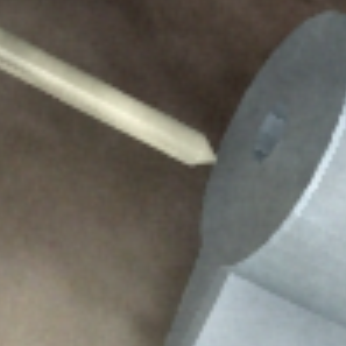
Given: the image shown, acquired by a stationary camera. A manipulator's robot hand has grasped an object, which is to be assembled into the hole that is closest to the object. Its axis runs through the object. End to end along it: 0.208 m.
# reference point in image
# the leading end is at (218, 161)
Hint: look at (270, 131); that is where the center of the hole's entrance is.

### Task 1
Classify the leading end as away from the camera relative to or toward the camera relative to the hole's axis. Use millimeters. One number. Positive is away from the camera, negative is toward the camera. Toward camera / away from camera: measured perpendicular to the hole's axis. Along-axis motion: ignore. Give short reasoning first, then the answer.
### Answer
Leading end at (218, 161), hole at (270, 131)
Gap along the axis ≈ 2.8 mm
Pushed straight in, it lands at (239, 172)
Its miss has a component of 10.6 px away from the camera
Scale that way ≈ 3.02 px/mm
Offset = 10.6 / 3.02 = 3.5 mm
=> 3.5
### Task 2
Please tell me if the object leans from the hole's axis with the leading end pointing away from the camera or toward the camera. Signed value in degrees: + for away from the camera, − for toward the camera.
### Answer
1
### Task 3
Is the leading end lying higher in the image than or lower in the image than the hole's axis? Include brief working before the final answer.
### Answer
Leading end at (218, 161), hole at (270, 131)
Gap along the axis ≈ 2.8 mm
Pushed straight in, it lands at (239, 172)
Its miss has a component of 50.1 px down in the image
Scale that way ≈ 8.88 px/mm
Offset = 50.1 / 8.88 = 5.6 mm
=> Lower
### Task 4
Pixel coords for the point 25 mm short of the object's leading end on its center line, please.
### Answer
(23, 60)
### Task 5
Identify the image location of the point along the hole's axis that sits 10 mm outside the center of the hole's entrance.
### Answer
(193, 91)
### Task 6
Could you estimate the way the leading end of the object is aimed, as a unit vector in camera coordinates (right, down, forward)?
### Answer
[0.86, 0.48, 0.17]
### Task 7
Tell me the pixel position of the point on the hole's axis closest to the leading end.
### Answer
(248, 120)
